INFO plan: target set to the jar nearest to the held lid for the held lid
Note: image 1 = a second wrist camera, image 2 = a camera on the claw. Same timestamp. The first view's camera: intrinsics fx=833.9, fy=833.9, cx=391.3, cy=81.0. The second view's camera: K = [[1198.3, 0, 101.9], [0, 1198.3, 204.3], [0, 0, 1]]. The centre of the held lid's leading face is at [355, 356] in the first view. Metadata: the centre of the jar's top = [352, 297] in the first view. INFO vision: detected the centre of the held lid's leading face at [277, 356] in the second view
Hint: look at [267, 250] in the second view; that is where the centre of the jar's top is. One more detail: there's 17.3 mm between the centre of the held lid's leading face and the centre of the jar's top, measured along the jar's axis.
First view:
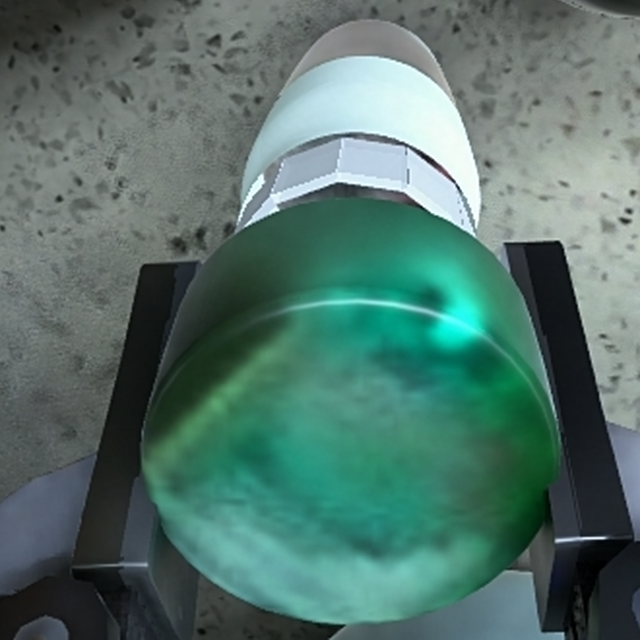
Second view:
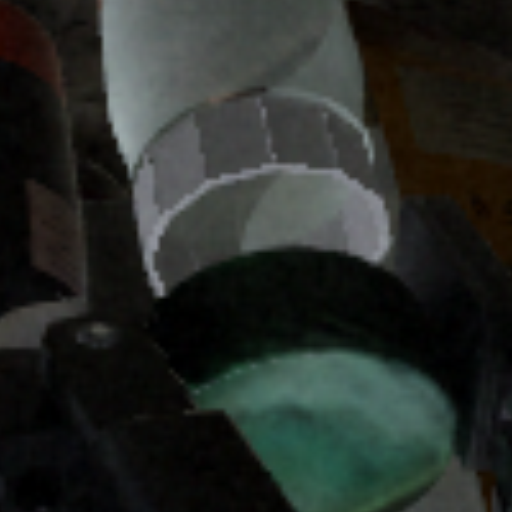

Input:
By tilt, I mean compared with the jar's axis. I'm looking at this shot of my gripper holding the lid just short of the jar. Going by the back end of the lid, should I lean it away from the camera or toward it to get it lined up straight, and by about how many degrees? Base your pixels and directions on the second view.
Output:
Away from the camera, 7°

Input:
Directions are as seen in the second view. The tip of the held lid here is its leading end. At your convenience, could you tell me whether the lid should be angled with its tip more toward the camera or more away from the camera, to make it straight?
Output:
Toward

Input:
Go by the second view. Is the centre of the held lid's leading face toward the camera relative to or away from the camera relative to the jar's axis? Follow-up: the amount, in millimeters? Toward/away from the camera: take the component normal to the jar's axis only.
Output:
away, 1.6 mm

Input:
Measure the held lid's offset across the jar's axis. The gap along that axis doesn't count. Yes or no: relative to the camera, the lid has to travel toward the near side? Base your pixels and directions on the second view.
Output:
Yes
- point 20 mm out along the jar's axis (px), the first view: [343, 386]
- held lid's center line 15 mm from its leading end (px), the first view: [352, 458]
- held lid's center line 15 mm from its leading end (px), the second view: [296, 445]
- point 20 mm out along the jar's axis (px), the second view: [291, 363]
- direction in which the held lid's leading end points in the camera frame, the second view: [-0.05, -0.65, 0.76]
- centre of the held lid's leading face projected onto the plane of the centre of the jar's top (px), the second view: [256, 260]
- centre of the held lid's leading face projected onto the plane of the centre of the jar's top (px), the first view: [361, 283]
